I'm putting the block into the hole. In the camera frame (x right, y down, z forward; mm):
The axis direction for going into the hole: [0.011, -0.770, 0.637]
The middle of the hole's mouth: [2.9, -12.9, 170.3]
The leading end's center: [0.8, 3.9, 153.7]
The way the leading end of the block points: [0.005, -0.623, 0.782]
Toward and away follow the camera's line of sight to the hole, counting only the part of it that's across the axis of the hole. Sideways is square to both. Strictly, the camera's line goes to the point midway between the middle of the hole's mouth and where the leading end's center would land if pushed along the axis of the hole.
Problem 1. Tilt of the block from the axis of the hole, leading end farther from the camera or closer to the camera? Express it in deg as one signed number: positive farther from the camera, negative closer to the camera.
11.9
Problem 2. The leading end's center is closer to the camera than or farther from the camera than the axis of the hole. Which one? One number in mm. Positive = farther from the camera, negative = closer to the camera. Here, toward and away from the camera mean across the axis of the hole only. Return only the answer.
-2.1
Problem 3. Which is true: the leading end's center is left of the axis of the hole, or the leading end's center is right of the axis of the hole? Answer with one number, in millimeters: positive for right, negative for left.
-1.8
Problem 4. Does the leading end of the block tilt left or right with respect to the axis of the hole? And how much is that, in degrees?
0.4 degrees left
